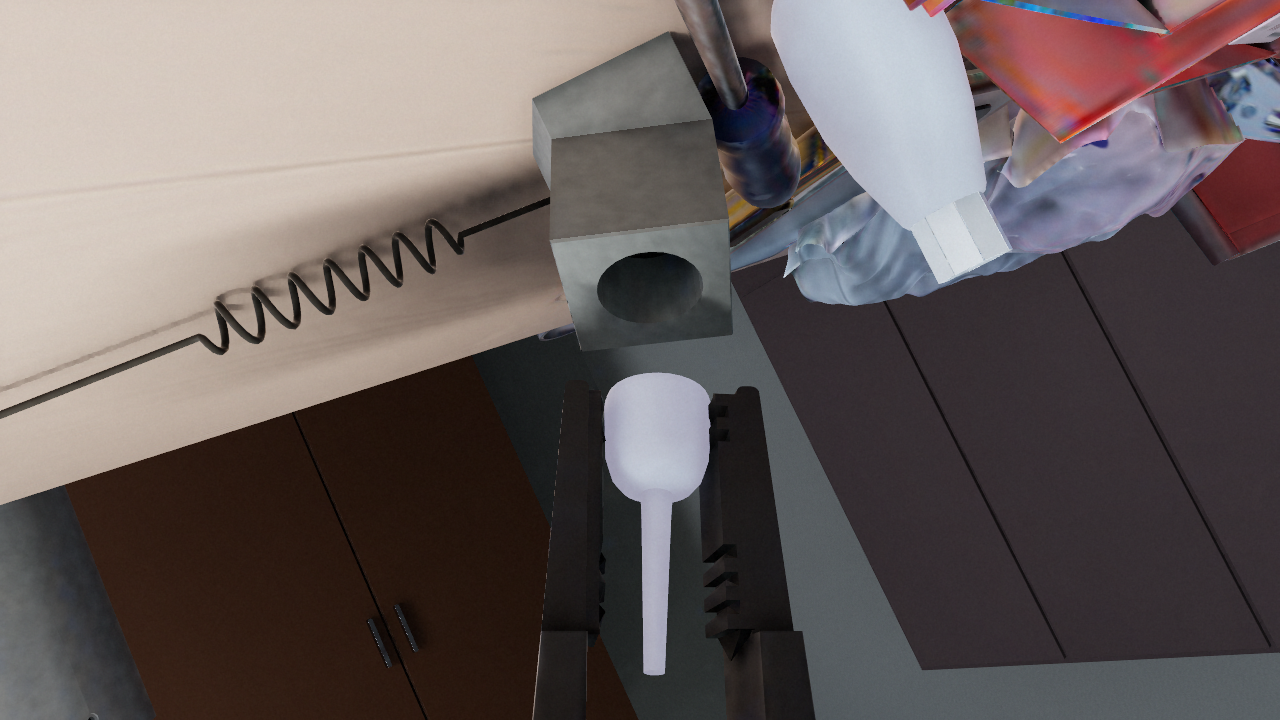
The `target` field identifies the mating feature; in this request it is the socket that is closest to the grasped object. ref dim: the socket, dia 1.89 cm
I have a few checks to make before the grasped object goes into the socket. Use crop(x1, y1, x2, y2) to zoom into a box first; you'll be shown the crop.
crop(390, 20, 1090, 720)
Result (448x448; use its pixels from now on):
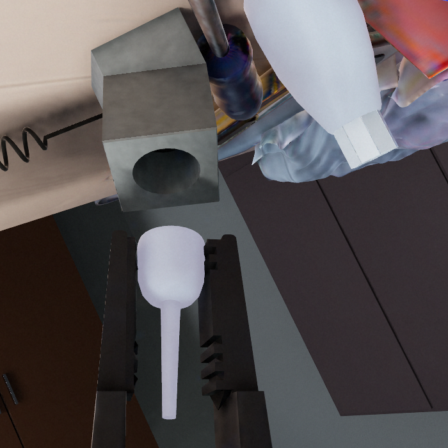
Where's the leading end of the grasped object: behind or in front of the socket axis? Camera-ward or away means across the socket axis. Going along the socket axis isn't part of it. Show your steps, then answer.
Leading end at (171, 243), socket at (166, 172)
Gap along the axis ≈ 18.4 mm
Pushed straight in, it lands at (167, 191)
Its miss has a component of 18.8 px away from the viewer
Scale that way ≈ 2.29 px/mm
Offset = 18.8 / 2.29 = 8.2 mm
=> Behind
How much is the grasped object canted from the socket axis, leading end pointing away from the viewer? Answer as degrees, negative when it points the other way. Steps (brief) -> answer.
If it were straight, the grasped object would be seen about 56° from end-on
It's seen about 58° from end-on
Its back end leans 58 - 56 = 2° away from the viewer, so its leading end points toward the viewer
=> -2
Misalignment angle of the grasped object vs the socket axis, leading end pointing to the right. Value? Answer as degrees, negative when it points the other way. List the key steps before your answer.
Leading end at (171, 243)
30 mm back along its center line: (170, 351)
If it were straight, that would be at (179, 349)
The difference has a component of 9.9 px to the left
At about 4.24 px/mm, that's 9.9 / 4.24 = 2.3 mm
Its back end leans asin(2.3 / 30) = 4° that way, so its leading end points to the right
=> 4
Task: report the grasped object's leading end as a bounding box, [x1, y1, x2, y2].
[137, 225, 205, 260]
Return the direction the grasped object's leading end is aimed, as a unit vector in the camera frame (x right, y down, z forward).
[0.02, -0.82, 0.57]
